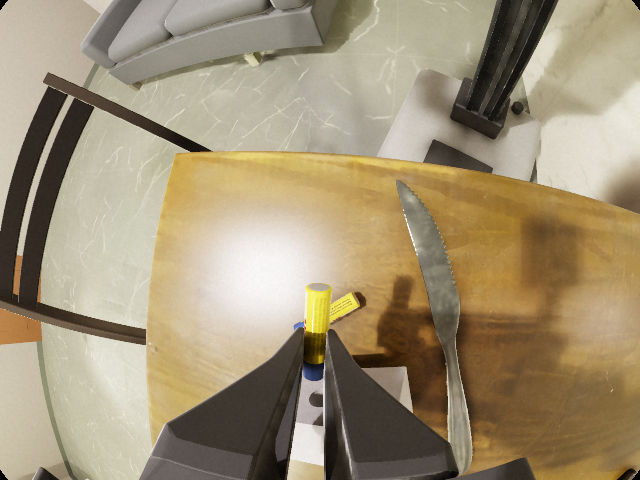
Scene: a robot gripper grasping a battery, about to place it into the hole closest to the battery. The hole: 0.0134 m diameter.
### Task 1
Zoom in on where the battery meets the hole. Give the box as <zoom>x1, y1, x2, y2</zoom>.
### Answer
<zoom>230, 310, 360, 440</zoom>
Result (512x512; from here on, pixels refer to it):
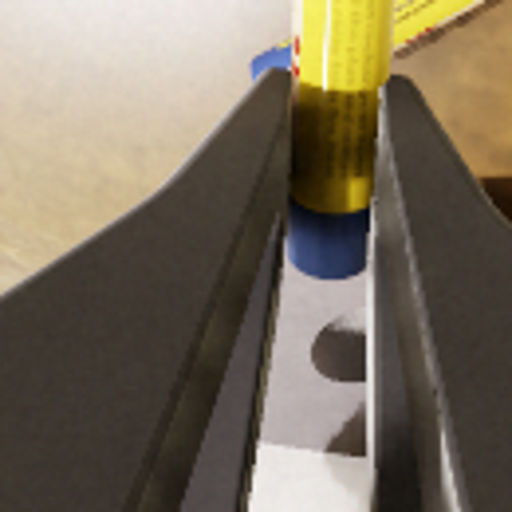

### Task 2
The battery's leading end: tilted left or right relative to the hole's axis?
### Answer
left

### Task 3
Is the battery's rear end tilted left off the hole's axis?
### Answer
no

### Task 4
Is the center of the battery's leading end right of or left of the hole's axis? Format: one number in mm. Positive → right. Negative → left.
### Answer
0.1

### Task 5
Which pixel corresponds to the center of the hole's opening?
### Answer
(363, 343)

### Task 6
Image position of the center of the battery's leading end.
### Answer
(329, 260)

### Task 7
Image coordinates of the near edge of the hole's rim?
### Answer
(378, 377)

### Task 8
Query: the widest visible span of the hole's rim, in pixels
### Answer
110 px

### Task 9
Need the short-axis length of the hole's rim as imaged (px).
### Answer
72 px

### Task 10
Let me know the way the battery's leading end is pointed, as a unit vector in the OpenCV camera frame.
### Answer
[-0.05, 0.98, 0.21]

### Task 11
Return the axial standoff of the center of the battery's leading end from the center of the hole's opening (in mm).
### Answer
14.5 mm

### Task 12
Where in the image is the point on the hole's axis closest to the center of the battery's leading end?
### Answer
(328, 260)

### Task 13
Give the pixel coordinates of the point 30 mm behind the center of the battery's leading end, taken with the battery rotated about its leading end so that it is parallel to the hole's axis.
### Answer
(245, 46)

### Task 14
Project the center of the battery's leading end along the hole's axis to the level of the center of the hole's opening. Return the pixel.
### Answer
(364, 342)
